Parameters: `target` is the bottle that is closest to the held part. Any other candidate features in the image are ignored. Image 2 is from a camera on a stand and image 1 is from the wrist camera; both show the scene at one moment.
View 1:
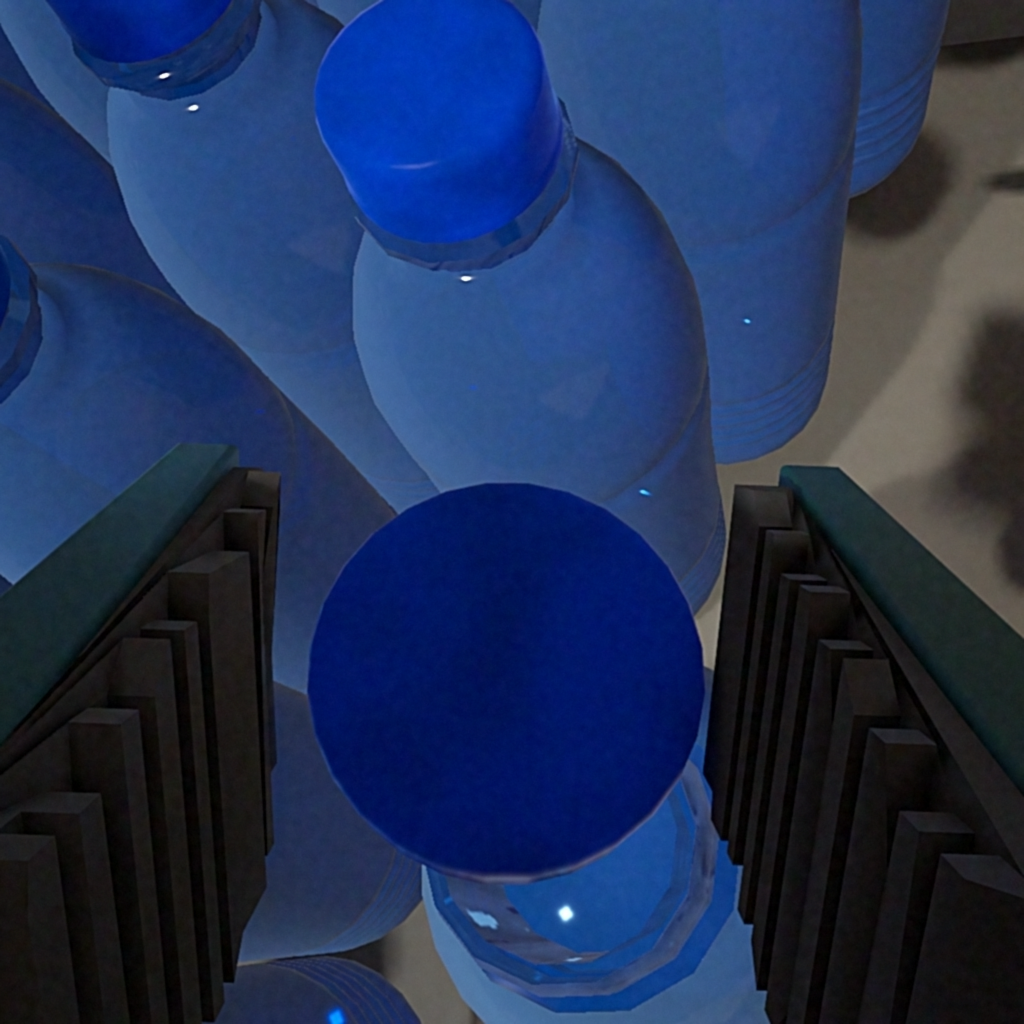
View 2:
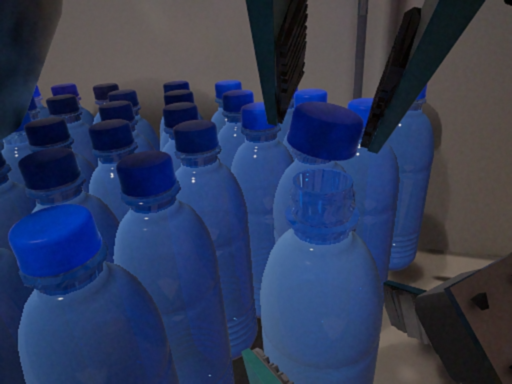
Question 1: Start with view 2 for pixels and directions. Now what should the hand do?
Swing the held part's rear end 12.7° left and 2.2° away from the camera, pivoting on its leading end. Shift the held part 10.4 mm towards the camera. Then slide it straight on.
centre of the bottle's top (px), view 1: [554, 834]
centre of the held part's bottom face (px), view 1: [505, 695]
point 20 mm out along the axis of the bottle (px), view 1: [505, 818]
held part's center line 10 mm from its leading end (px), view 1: [506, 673]
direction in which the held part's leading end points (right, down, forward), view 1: [-0.01, 0.32, 0.95]
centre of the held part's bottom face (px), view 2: [321, 144]
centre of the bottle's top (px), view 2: [322, 179]
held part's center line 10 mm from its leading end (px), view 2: [327, 121]
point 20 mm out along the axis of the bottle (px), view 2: [323, 132]
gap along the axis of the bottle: 11.3 mm
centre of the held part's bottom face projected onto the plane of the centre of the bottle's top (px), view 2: [320, 169]
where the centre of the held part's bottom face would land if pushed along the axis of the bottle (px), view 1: [531, 717]
